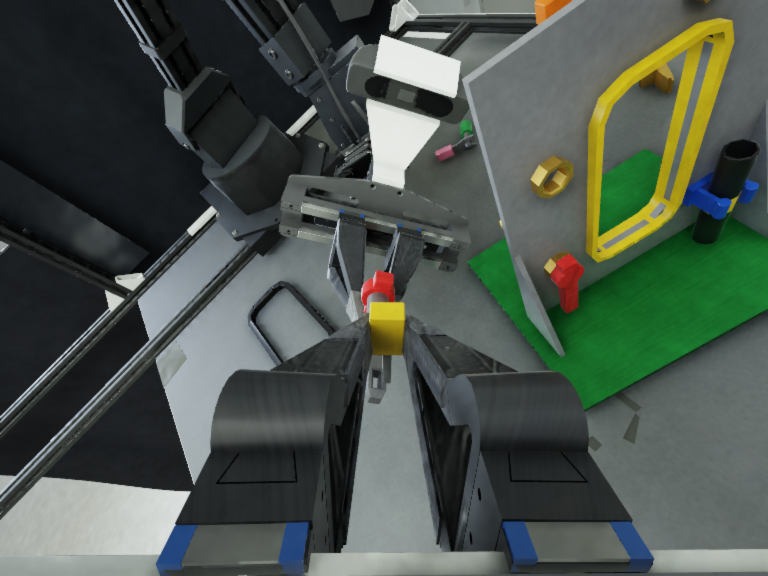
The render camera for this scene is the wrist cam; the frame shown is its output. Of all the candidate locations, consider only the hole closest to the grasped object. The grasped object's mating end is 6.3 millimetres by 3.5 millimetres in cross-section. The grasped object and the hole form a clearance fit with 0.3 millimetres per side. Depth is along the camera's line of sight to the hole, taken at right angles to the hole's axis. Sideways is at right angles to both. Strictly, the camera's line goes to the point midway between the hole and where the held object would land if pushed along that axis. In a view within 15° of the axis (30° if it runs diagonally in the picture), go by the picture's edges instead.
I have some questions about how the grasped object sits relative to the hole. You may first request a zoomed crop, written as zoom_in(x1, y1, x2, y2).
zoom_in(310, 330, 450, 470)
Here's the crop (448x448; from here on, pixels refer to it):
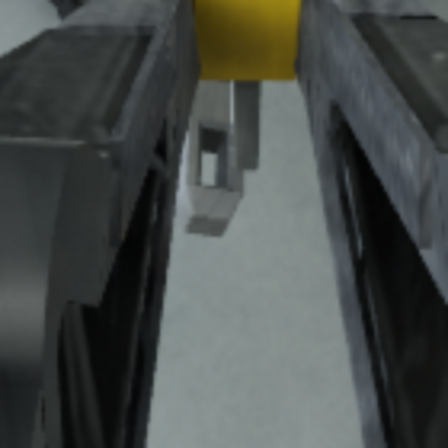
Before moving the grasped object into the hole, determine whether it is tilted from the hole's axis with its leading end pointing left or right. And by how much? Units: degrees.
14° right
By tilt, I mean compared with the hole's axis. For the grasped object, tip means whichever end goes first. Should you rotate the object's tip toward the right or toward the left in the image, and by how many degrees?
Toward the left, 14°
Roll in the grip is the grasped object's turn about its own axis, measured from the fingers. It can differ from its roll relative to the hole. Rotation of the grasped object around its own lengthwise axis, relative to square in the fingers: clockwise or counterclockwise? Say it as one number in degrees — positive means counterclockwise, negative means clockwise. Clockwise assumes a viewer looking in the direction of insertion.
-1
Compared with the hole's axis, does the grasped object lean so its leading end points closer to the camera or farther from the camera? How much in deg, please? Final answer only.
7° farther
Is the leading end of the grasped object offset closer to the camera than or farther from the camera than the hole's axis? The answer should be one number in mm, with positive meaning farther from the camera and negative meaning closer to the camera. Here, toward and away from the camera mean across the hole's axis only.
-8.5
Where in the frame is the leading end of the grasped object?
(245, 159)
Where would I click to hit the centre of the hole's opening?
(216, 154)
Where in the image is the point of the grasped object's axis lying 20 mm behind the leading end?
(246, 79)
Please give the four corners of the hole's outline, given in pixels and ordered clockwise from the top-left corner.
(202, 123), (231, 127), (230, 186), (200, 182)
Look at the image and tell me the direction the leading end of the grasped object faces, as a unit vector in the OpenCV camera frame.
[0.00, 0.68, 0.73]
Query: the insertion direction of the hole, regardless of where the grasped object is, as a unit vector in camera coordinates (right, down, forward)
[-0.27, 0.66, 0.70]
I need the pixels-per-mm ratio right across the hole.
6.6
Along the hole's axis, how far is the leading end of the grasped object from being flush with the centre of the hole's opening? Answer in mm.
16.1 mm
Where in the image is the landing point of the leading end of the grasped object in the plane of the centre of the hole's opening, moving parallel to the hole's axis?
(215, 212)
